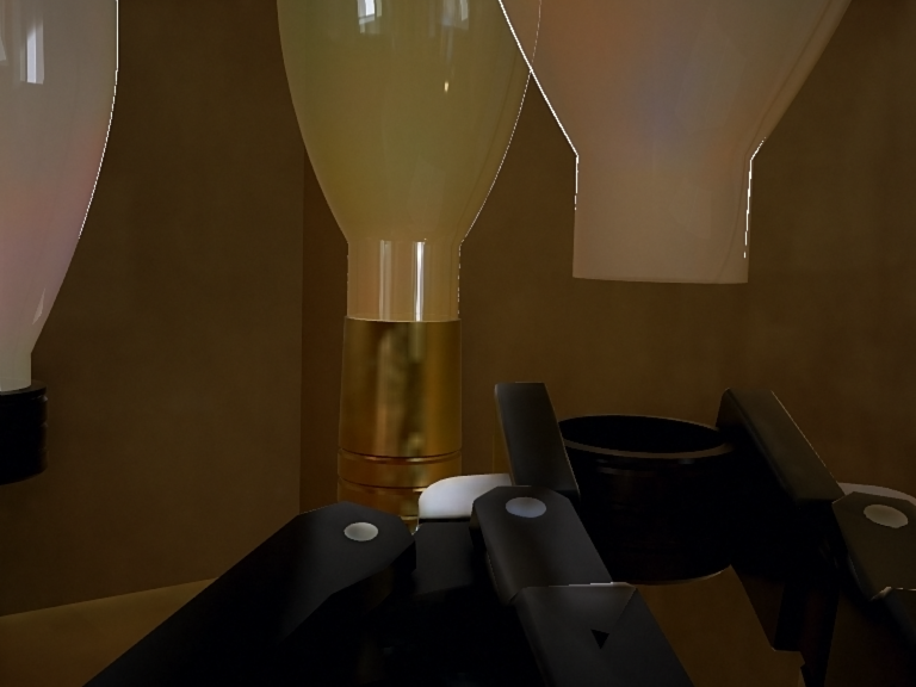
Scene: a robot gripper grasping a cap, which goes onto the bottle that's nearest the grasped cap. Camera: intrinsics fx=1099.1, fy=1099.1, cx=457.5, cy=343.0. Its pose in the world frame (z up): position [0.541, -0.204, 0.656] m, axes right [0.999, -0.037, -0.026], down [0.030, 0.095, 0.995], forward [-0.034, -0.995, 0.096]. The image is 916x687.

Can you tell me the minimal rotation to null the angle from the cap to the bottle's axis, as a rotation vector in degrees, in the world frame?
[-2, 0, 0]
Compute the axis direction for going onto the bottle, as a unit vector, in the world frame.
[0.00, 0.00, -1.00]
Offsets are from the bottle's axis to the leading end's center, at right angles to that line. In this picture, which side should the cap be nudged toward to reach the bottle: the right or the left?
It should be nudged toward the right.
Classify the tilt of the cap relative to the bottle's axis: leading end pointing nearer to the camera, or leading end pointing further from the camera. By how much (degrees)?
2° nearer
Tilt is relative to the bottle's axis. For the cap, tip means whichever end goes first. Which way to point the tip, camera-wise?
Away from the camera.
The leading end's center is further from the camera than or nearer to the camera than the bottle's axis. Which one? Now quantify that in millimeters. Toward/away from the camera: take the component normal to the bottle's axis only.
Unclear from this view: somewhere between 16.0 mm nearer and 6.0 mm further. I'd look again from closer, or from another side.
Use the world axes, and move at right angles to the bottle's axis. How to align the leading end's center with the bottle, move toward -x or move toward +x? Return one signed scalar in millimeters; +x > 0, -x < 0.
2.3
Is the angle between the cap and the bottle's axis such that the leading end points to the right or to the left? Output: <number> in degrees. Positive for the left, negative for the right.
-1
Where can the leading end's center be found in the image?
(637, 432)
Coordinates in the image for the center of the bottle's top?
(658, 279)
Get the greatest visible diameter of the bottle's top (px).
173
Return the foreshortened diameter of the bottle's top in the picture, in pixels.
6
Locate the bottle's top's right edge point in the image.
(748, 282)
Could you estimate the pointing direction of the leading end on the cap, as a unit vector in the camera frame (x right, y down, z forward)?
[0.03, -0.99, -0.14]
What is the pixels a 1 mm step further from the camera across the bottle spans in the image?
0.2
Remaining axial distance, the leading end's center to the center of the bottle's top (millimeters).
22.5 mm
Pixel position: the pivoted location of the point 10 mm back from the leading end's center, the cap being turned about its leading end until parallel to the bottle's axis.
(635, 499)
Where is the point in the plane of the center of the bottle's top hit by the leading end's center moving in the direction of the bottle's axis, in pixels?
(644, 279)
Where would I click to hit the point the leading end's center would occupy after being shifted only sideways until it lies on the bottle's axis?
(652, 431)
